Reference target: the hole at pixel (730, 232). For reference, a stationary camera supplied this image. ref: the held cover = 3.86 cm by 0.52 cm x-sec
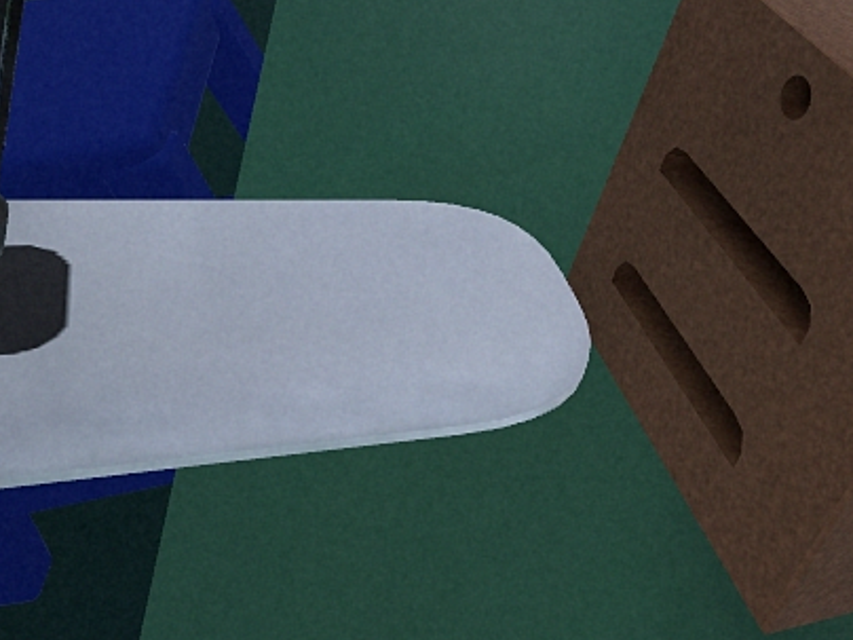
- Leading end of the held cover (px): (571, 292)
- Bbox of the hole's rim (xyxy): [660, 150, 809, 346]
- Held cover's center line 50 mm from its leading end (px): (118, 315)

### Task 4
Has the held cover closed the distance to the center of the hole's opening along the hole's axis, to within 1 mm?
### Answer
No
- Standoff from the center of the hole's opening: 2.2 cm
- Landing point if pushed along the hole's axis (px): (712, 292)
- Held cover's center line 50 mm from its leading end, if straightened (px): (123, 294)

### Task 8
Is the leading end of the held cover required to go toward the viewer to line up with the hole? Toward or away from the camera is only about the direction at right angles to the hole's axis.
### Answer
Yes

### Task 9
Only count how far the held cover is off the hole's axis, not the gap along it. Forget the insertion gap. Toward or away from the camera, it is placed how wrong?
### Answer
Too far away from the camera

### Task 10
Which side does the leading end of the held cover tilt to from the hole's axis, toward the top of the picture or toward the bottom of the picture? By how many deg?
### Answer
Up, 3°

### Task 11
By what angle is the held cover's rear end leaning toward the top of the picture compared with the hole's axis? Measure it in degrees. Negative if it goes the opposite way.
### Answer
-3

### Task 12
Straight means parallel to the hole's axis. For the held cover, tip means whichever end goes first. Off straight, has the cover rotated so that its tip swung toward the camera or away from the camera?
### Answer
Toward the camera

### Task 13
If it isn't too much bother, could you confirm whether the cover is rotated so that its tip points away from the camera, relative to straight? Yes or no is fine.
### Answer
No

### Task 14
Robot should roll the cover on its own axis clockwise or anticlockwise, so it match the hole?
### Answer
clockwise

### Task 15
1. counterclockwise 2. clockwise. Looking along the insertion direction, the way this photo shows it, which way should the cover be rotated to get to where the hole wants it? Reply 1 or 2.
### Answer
2

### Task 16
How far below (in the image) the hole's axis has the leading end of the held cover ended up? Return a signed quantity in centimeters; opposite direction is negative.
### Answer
0.8
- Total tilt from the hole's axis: 6°
